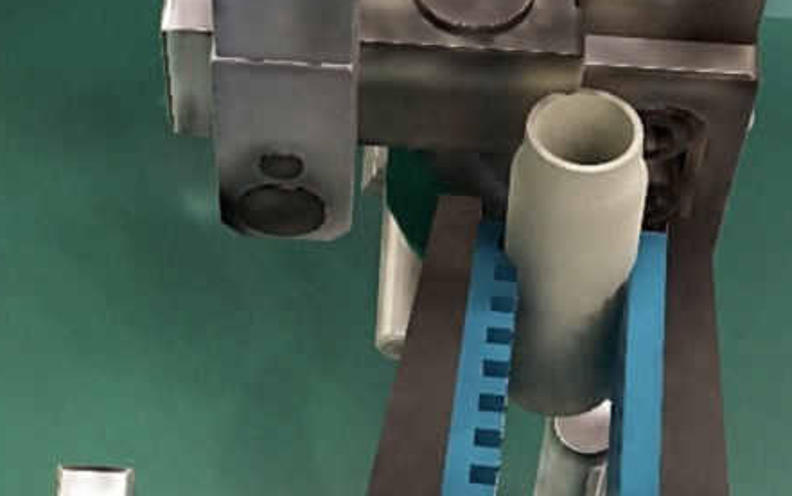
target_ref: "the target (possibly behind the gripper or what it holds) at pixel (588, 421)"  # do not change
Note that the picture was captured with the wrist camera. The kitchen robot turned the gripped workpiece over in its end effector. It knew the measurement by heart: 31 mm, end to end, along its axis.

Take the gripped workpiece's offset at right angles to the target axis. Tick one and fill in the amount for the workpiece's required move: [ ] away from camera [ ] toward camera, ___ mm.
Toward camera, 1.3 mm
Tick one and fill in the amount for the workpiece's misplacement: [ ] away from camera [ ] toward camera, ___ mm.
Away from camera, 1.3 mm
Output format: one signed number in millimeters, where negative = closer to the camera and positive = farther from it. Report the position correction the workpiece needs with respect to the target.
-1.3
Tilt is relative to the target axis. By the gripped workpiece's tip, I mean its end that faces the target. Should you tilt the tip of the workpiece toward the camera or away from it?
away
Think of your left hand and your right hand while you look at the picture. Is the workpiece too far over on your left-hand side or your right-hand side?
It's too far over on the left-hand side.
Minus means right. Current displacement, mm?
3.7 mm
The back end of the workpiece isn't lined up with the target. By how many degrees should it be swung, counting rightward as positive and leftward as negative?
+2°
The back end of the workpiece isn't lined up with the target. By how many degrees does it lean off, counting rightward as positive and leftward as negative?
-2°
